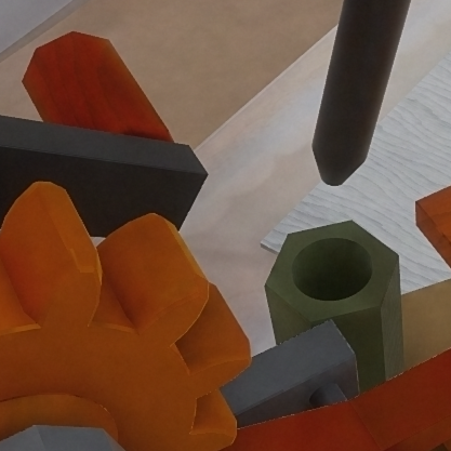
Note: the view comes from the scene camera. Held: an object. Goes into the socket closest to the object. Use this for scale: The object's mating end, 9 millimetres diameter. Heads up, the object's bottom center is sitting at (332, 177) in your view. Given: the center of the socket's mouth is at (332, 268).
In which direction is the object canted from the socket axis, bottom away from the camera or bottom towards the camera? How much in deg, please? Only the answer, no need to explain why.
4° away

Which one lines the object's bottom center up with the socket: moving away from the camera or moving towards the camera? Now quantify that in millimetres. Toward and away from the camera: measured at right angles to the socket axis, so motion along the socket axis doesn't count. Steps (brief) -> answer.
Bottom at (332, 177), socket at (332, 268)
Gap along the axis ≈ 14.9 mm
Pushed straight in, it lands at (339, 237)
Its miss has a component of 29.7 px away from the camera
Scale that way ≈ 4.4 px/mm
Offset = 29.7 / 4.4 = 6.7 mm
=> 6.7 mm towards

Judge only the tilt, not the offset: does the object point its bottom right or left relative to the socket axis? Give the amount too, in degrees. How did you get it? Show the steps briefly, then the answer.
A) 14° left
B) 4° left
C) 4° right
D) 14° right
Bottom at (332, 177)
30 mm back along its center line: (367, 39)
If it were straight, that would be at (316, 30)
The difference has a component of 49.6 px right
At about 7.03 px/mm, that's 49.6 / 7.03 = 7.1 mm
Its upper end leans asin(7.1 / 30) = 14° that way, so its bottom points left
=> A

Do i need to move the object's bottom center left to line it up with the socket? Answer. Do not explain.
yes
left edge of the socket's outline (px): (291, 273)
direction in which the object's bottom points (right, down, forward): [-0.24, 0.64, 0.73]
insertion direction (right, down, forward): [0.01, 0.68, 0.73]
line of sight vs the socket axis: 40°
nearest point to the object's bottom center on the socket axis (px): (324, 208)
